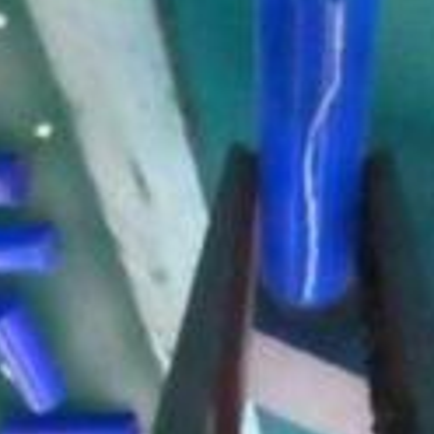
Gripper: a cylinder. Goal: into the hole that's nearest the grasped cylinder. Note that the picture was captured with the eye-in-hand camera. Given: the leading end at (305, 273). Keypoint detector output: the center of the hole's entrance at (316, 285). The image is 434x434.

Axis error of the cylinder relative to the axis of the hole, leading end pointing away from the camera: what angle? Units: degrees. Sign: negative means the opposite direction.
0.8
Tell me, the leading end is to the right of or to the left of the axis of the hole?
left
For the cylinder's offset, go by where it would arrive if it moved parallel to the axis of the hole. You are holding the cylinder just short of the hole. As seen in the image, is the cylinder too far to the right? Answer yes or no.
No
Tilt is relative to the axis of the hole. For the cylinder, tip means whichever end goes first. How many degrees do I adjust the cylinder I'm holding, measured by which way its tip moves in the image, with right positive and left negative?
-3.3°
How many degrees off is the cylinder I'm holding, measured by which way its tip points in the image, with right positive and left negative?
3.3°
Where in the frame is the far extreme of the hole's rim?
(320, 248)
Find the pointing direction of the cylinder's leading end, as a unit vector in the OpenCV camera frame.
[-0.01, 0.80, 0.60]
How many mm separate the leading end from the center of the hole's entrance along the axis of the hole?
3 mm
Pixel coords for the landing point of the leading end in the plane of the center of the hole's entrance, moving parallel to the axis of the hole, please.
(304, 284)
